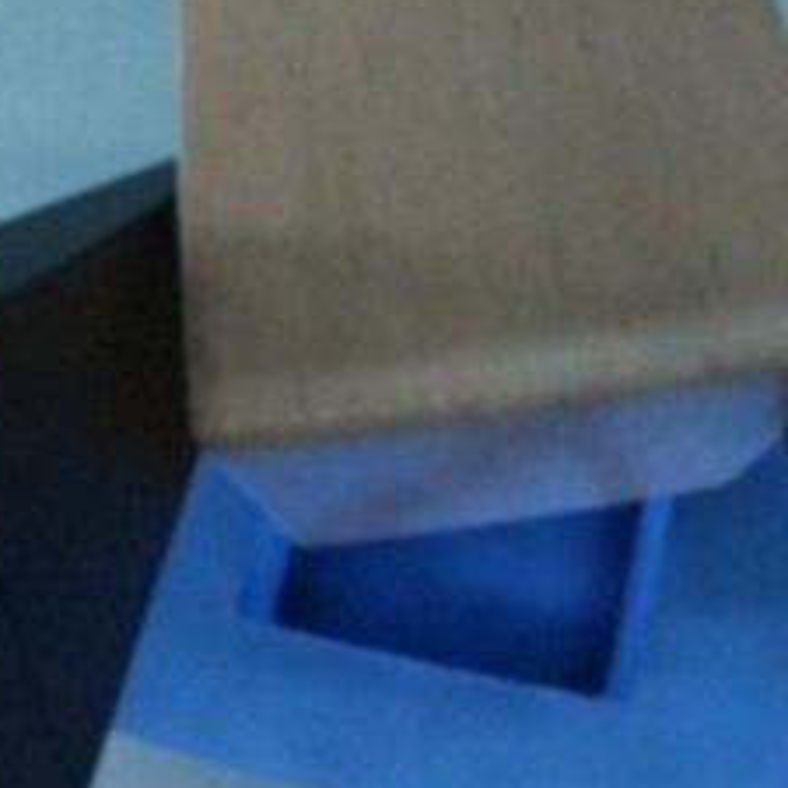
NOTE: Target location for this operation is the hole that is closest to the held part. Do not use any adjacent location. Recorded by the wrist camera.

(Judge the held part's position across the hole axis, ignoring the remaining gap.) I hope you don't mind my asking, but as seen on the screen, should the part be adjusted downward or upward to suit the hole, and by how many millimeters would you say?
Downward, 13.3 mm
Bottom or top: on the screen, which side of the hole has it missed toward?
top
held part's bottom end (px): [483, 307]
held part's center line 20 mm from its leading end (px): [488, 229]
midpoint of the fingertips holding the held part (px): [473, 209]
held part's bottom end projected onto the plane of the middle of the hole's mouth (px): [481, 368]
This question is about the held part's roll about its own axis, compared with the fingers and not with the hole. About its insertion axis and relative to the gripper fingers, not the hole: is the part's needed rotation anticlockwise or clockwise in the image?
clockwise
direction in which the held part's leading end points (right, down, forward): [0.05, 0.44, 0.90]
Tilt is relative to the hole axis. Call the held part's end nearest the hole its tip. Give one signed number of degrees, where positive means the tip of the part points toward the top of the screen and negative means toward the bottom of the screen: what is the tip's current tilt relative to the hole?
-2.7
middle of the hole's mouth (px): [475, 470]
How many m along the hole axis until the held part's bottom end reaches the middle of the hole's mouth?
Unclear from nearly end-on: roughly 0.0170 to 0.0310 m. A look from the side would settle it.
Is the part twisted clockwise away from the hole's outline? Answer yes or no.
No
